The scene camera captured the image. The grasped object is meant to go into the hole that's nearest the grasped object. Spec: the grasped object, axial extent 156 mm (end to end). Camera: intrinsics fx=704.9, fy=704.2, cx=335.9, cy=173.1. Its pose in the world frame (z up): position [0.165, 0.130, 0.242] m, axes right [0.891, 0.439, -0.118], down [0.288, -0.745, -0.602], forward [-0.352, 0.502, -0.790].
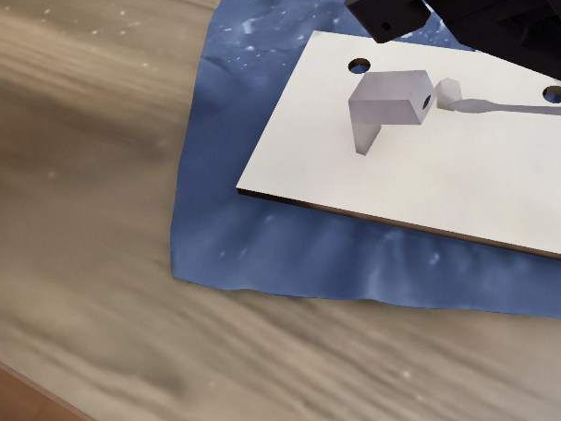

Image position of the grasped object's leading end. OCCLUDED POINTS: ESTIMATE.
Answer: (446, 104)
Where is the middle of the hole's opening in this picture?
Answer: (426, 102)
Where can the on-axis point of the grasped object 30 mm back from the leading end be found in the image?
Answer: (524, 109)
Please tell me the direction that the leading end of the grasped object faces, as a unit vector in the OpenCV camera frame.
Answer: [-0.82, -0.12, 0.57]
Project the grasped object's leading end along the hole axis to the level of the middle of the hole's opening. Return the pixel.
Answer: (424, 104)
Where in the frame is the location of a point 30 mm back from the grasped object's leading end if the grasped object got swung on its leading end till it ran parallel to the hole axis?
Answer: (523, 103)
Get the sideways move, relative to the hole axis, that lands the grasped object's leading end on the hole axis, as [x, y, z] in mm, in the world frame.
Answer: [0.2, 2.0, -0.6]
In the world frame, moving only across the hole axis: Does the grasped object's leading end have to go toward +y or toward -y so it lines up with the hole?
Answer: +y
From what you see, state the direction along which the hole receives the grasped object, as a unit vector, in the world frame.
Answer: [-0.94, 0.00, -0.35]
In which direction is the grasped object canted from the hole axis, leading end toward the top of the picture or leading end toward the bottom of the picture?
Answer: up
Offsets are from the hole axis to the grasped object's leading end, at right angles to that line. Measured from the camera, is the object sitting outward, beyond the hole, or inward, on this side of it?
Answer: Inward
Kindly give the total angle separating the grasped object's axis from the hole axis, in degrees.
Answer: 4.4 deg
